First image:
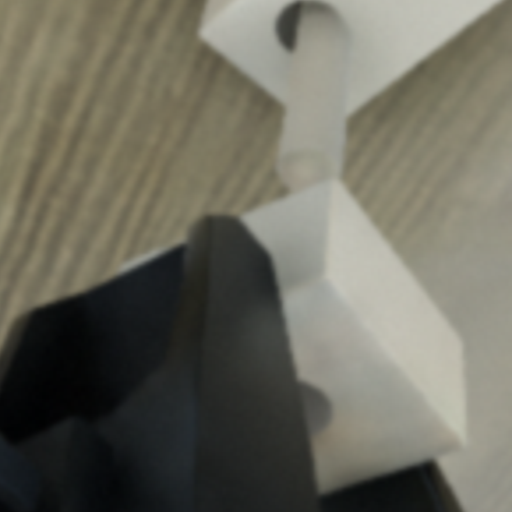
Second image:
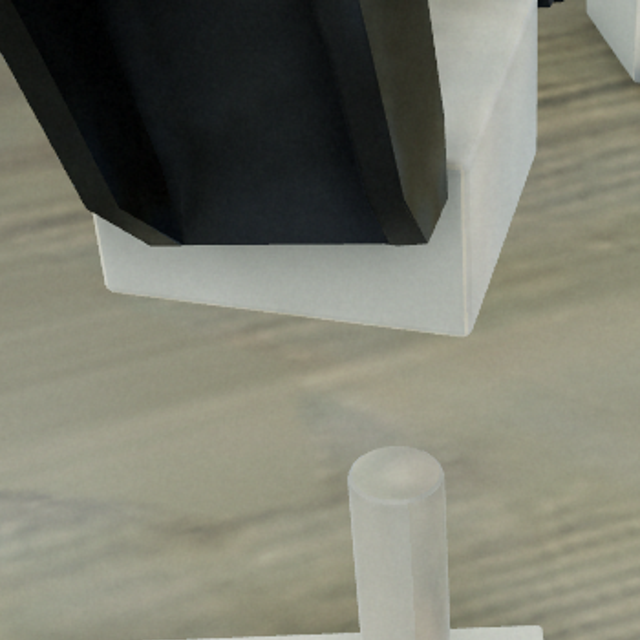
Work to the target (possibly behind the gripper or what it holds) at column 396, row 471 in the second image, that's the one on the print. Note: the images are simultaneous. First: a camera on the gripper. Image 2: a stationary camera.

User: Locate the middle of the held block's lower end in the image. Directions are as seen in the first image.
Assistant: [295, 303]
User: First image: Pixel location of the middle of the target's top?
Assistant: [308, 172]
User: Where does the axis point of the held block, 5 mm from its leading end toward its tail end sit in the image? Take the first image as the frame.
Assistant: [291, 336]
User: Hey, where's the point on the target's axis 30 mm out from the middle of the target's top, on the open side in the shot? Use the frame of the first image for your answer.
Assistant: [289, 338]
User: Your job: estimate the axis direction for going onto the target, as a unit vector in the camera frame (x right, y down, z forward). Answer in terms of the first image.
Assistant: [0.06, -0.58, 0.81]
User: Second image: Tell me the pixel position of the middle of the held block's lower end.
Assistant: [334, 220]
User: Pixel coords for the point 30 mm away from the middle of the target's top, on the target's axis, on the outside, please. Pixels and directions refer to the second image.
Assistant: [380, 189]
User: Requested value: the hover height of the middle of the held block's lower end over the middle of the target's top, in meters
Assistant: 0.029 m
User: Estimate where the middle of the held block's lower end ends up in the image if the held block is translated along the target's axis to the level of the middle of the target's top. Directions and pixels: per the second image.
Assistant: [355, 491]
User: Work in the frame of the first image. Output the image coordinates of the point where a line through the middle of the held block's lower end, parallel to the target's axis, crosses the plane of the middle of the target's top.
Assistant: [313, 146]
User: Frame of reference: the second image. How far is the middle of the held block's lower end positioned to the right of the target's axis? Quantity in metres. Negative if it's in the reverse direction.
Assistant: -0.004
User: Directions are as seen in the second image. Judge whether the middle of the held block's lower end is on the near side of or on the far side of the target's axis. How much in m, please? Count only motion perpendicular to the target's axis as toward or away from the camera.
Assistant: Near side, 0.003 m
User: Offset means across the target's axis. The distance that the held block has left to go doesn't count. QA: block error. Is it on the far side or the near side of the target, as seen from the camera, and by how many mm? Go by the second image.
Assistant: Near side, 3 mm
